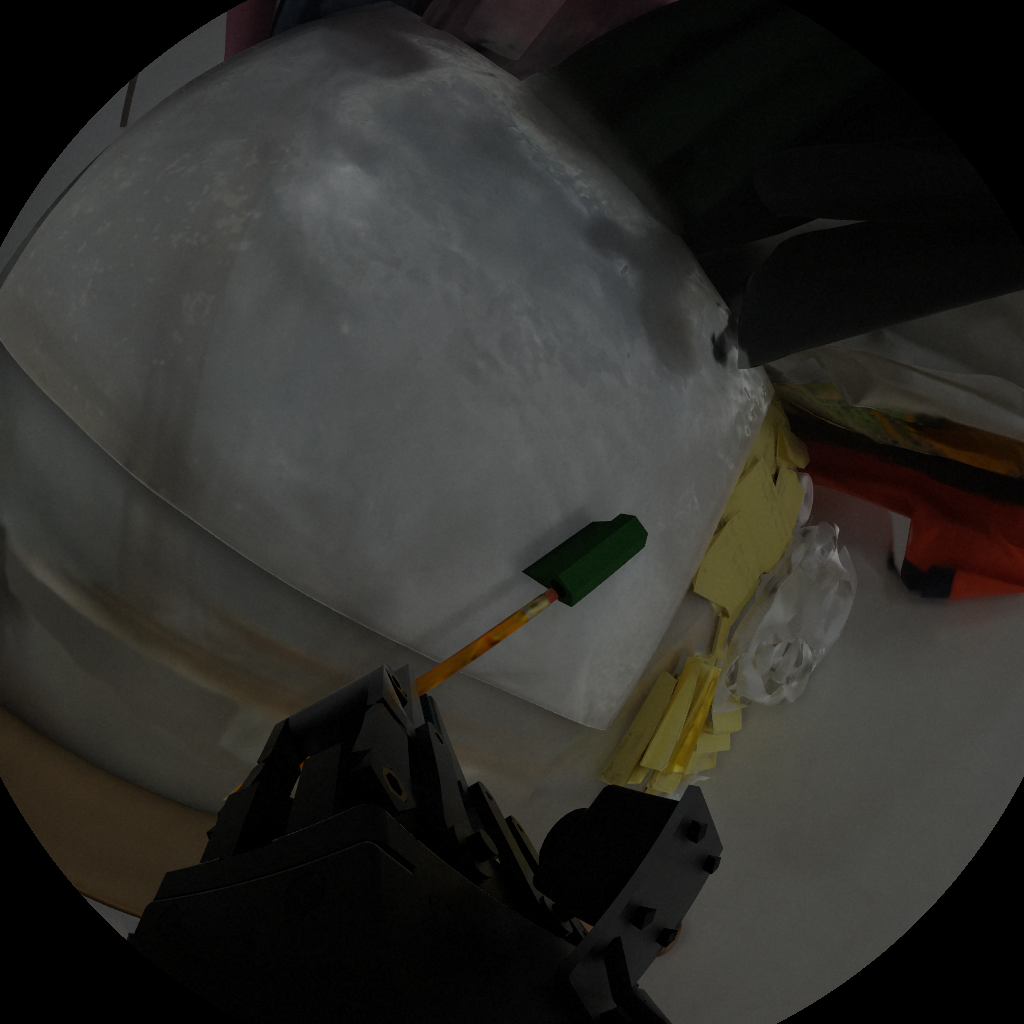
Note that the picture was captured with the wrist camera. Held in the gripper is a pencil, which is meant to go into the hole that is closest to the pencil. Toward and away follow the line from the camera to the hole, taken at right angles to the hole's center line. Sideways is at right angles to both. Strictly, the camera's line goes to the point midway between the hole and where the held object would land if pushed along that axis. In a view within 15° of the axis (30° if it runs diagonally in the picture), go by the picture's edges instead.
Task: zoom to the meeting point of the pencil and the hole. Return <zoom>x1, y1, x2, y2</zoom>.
<zoom>500, 550, 600, 650</zoom>
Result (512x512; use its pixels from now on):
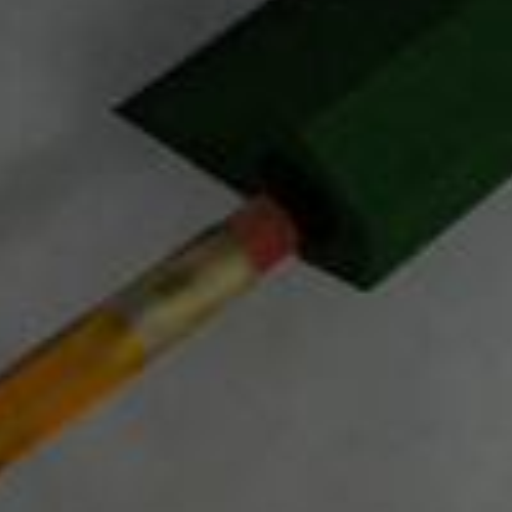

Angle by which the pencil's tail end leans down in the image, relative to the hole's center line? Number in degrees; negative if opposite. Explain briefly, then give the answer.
Leading end at [281, 217]
30 mm back along its center line: [25, 403]
If it were straight, that would be at [25, 406]
The difference has a component of 2.4 px up in the image
At about 11.22 px/mm, that's 2.4 / 11.22 = 0.2 mm
Its tail end leans asin(0.2 / 30) = 0° that way
Final answer: 0

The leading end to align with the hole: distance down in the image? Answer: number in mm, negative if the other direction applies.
-0.5

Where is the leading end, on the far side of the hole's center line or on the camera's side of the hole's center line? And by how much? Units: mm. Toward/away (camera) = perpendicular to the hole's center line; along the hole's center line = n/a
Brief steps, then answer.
Leading end at [281, 217], hole at [297, 198]
Gap along the axis ≈ 0.2 mm
Pushed straight in, it lands at [282, 216]
Its miss has a component of 23.6 px away from the camera
Scale that way ≈ 3.85 px/mm
Offset = 23.6 / 3.85 = 6.1 mm
Final answer: far side, 6.1 mm

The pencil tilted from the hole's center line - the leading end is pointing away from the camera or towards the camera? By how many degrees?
away, 1 degree

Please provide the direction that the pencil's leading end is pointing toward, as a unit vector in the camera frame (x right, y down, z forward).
[0.79, -0.48, 0.39]

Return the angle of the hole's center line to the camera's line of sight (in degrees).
69 degrees

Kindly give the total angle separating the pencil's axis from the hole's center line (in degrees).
1 degree
